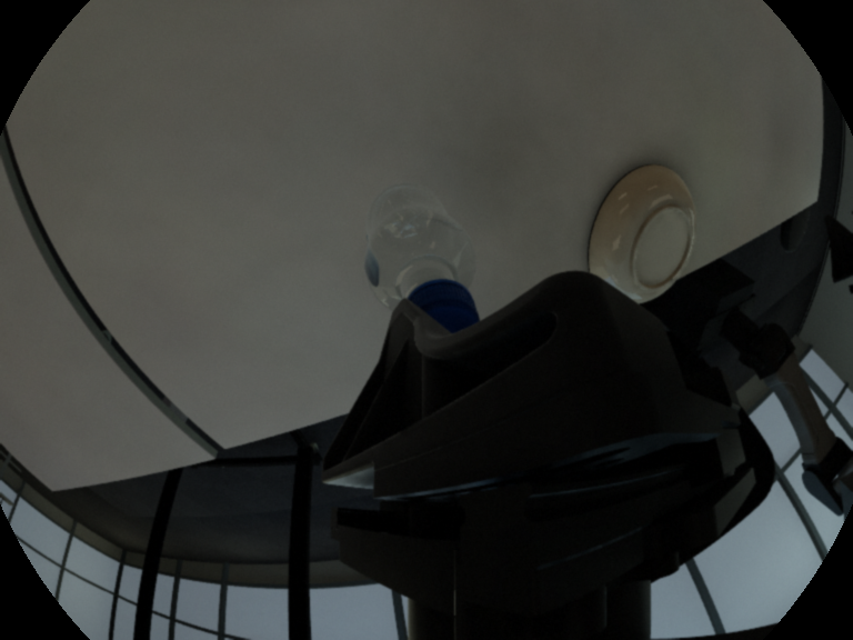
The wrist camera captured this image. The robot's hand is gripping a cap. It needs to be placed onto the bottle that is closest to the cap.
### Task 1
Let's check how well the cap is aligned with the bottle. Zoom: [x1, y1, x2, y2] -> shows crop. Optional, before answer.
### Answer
[380, 250, 500, 370]
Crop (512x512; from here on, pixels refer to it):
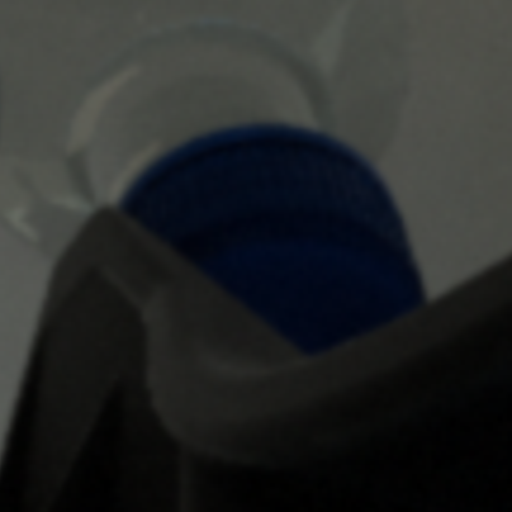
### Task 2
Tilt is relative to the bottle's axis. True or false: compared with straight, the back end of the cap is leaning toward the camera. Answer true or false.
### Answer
false
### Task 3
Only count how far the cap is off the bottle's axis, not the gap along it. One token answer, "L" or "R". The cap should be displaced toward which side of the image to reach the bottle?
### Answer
L
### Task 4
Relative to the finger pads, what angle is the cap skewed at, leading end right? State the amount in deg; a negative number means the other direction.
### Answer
2
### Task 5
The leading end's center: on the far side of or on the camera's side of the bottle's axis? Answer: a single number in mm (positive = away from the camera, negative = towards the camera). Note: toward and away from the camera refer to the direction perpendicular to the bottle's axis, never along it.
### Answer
3.1
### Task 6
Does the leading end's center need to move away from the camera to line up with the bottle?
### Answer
no
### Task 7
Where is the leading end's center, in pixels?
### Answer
[253, 248]
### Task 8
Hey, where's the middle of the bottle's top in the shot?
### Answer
[227, 223]
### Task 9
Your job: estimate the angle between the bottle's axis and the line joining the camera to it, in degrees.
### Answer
33°
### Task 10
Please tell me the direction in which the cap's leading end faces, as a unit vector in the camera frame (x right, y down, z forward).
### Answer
[-0.11, -0.64, 0.76]
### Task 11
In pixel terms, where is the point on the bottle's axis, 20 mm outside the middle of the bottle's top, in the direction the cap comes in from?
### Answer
[263, 331]
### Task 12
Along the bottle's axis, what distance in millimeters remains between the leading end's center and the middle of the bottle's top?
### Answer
1.7 mm
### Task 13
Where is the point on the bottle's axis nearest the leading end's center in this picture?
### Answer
[230, 231]
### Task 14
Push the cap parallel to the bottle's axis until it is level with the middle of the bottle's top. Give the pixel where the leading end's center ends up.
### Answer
[250, 240]
